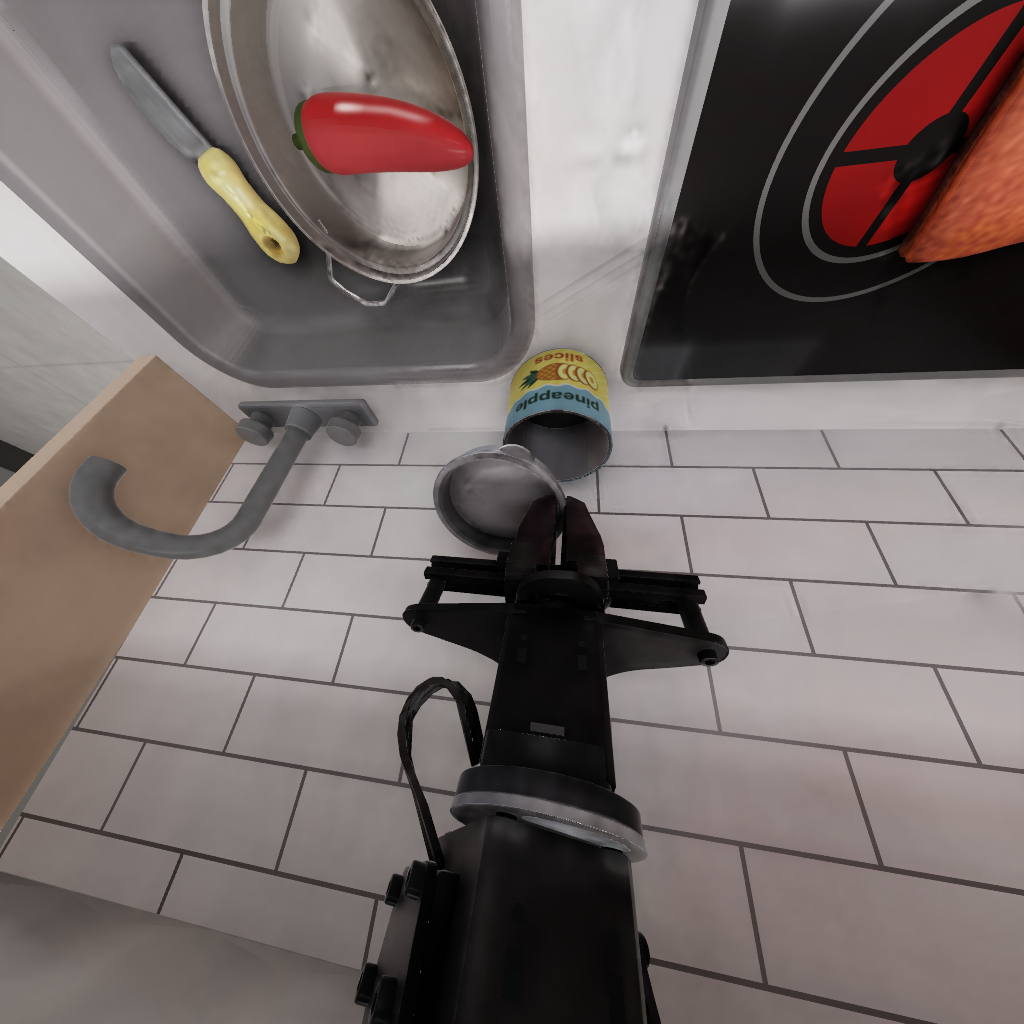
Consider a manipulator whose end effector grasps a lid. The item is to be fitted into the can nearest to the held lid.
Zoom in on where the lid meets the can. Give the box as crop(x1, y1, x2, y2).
crop(380, 220, 750, 590)
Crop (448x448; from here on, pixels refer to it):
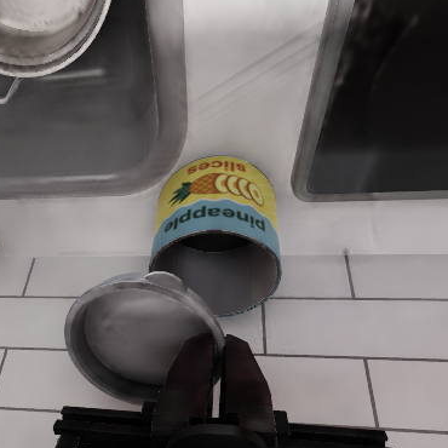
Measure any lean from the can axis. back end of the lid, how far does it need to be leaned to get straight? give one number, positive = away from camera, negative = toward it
+19°
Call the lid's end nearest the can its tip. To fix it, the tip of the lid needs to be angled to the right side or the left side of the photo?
It needs to be angled to the left side.
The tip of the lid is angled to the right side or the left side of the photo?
It is angled to the right side.
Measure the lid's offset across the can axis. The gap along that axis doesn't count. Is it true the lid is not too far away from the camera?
Yes
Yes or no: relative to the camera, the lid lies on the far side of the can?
No
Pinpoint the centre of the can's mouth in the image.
(212, 280)
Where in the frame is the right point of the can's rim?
(275, 285)
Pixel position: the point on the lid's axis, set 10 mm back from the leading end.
(143, 350)
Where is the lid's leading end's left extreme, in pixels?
(80, 325)
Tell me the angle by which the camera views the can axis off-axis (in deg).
50 deg
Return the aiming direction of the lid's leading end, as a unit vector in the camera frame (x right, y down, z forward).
[0.17, -0.66, 0.73]
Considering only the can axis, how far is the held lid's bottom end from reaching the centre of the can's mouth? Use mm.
39.7 mm
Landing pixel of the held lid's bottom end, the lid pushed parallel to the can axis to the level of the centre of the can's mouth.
(158, 262)
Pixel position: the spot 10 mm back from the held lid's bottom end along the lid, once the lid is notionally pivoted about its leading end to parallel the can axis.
(145, 355)
